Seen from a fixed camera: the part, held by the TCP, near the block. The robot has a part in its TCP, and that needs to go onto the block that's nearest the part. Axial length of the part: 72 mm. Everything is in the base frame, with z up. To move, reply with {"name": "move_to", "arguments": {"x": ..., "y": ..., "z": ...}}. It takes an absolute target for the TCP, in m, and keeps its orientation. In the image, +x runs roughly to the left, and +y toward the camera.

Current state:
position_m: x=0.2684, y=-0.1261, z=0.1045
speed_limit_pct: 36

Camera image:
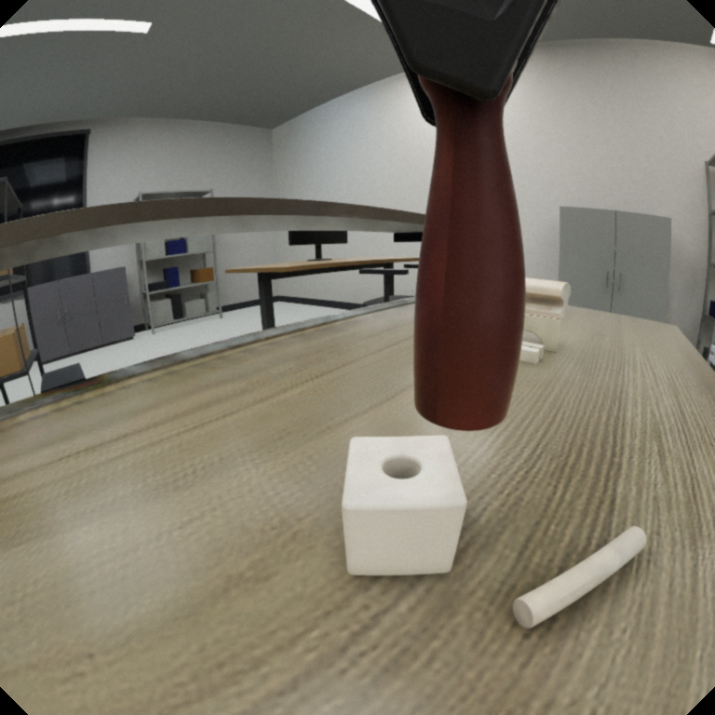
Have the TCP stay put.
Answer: {"name": "move_to", "arguments": {"x": 0.2684, "y": -0.1261, "z": 0.1045}}

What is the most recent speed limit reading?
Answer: 36%

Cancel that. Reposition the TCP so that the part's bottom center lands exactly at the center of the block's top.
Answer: {"name": "move_to", "arguments": {"x": 0.2774, "y": -0.1419, "z": 0.0802}}
